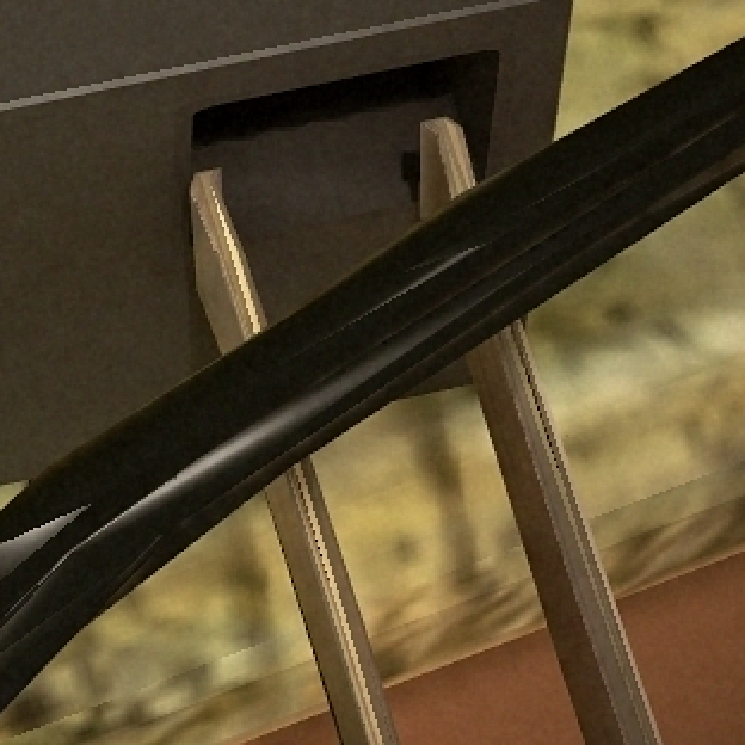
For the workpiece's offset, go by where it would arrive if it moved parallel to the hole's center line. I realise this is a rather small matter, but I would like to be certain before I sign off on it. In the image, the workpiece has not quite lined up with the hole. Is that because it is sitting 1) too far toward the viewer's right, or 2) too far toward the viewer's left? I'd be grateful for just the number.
2

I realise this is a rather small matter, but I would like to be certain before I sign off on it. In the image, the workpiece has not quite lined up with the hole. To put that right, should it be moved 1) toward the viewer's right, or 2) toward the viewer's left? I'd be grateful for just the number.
1

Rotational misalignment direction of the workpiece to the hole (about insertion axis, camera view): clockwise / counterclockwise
counterclockwise

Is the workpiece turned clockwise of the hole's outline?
No.

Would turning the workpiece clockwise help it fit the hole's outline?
Yes.

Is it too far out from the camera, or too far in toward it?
Too far out from the camera, 2 mm.

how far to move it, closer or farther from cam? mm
closer, 2 mm

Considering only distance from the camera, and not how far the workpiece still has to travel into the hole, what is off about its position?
It is too far from the camera
